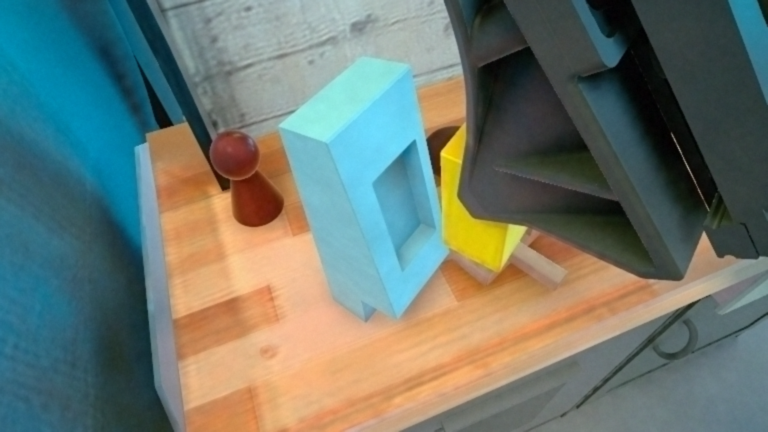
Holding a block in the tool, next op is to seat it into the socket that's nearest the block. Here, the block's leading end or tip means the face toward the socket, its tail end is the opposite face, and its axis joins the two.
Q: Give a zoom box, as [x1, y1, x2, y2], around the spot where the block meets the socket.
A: [200, 0, 600, 400]
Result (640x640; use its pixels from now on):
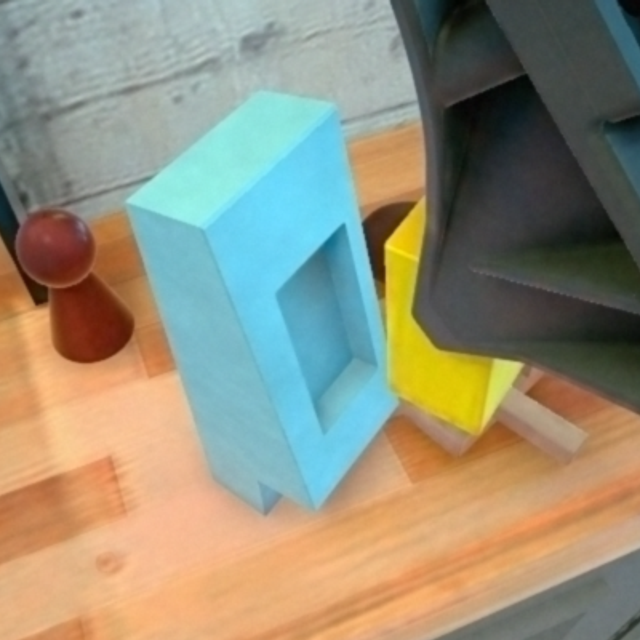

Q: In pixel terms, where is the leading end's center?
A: (414, 287)

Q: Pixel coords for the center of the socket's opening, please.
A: (333, 336)

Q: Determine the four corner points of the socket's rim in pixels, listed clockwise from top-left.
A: (344, 220), (378, 369), (323, 436), (274, 293)

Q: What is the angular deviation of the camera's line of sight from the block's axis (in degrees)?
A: 72 degrees

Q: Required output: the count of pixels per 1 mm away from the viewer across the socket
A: 1.8

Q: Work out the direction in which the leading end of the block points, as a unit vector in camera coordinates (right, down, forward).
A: [-0.81, -0.42, 0.41]

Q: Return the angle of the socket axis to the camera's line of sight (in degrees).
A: 59 degrees

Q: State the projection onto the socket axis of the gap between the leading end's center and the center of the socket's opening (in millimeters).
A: 28.0 mm

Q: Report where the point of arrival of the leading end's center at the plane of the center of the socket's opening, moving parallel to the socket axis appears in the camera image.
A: (327, 259)

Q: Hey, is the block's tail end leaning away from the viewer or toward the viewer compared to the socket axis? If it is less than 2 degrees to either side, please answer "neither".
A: Away

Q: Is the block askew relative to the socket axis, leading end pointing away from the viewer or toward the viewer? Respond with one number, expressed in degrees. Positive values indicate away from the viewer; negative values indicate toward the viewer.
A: -9

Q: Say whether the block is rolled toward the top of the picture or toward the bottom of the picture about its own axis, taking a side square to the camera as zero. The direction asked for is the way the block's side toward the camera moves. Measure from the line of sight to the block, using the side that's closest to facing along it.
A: Up

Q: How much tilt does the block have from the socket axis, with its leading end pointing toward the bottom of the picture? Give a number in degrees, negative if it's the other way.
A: -5

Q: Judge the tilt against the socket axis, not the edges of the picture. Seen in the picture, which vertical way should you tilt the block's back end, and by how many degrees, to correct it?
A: Up, 5°

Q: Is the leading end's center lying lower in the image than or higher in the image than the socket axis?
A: Higher

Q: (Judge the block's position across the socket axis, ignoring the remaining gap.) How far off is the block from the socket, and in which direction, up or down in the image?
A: 19.8 mm up

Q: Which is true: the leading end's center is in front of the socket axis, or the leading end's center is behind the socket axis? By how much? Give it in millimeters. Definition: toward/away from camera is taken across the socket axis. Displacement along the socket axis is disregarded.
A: In front, 16.7 mm

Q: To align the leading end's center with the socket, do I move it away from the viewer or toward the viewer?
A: Away

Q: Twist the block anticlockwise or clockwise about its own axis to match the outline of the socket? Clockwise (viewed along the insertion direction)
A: Clockwise

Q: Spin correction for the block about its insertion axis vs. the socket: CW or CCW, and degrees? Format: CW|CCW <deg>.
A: CW 3
